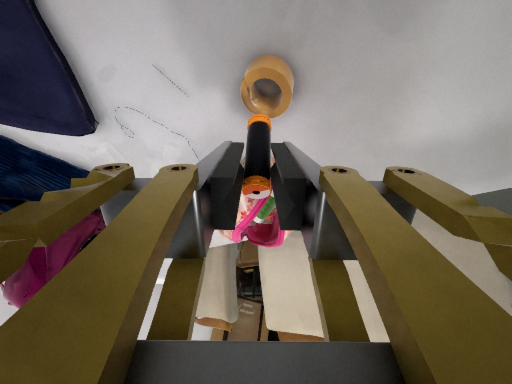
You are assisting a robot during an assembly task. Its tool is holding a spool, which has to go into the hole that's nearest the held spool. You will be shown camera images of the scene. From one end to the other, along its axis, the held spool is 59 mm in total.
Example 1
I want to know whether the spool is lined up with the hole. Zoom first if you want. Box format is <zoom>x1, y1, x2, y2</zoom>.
<zoom>210, 40, 400, 230</zoom>
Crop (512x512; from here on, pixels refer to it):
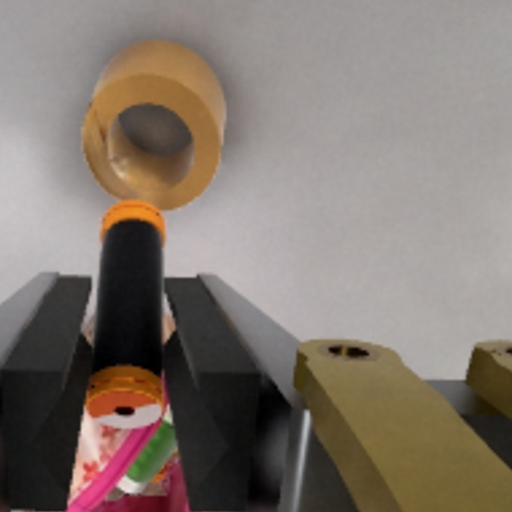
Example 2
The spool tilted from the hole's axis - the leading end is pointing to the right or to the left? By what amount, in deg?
8° left
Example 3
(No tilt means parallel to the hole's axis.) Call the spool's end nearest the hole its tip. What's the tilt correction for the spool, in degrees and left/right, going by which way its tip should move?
8° right
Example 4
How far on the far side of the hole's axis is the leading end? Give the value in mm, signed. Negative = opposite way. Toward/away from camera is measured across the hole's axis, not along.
0.1
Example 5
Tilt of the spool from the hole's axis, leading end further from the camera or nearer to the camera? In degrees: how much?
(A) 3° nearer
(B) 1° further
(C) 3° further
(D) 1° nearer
A
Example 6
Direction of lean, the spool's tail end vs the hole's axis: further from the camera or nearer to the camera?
Further
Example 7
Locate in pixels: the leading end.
(133, 224)
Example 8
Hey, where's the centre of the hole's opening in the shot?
(150, 150)
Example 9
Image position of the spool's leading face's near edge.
(140, 199)
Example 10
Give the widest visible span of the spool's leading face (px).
64
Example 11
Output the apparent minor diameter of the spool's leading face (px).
50
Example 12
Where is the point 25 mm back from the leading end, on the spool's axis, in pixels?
(130, 295)
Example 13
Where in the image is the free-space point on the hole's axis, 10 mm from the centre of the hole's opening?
(145, 168)
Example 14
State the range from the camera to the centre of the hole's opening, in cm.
19.1 cm
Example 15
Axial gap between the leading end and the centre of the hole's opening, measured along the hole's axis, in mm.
36.1 mm
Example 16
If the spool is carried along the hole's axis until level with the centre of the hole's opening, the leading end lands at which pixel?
(152, 150)
